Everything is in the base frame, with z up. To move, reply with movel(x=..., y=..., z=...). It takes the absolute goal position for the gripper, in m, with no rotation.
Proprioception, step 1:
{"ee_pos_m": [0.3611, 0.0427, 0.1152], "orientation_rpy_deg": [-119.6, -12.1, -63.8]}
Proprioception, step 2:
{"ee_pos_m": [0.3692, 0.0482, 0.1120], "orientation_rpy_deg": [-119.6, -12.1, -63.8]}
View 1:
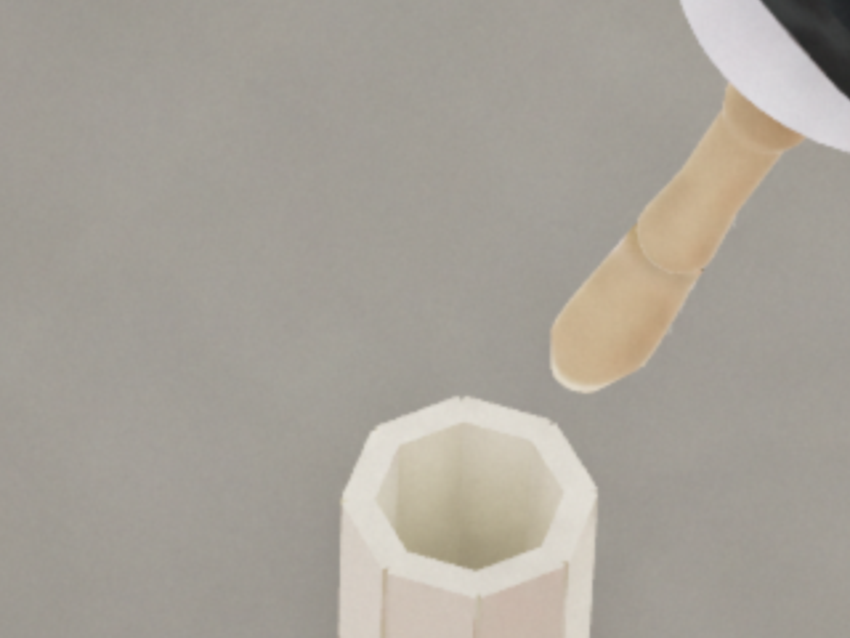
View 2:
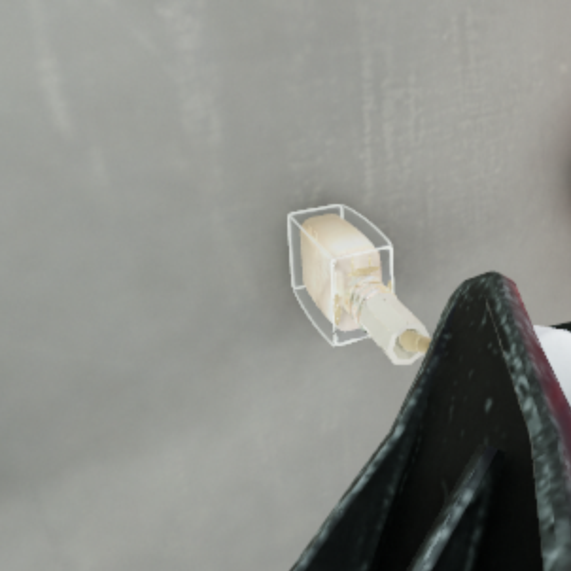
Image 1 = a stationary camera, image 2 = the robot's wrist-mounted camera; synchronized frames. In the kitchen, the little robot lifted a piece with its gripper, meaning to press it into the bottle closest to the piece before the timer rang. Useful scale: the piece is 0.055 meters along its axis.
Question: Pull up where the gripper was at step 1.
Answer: [0.3611, 0.0427, 0.1152]

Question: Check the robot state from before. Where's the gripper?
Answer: [0.3692, 0.0482, 0.1120]

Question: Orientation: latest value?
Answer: [-119.6, -12.1, -63.8]

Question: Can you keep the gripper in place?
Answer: movel(x=0.3692, y=0.0482, z=0.1120)
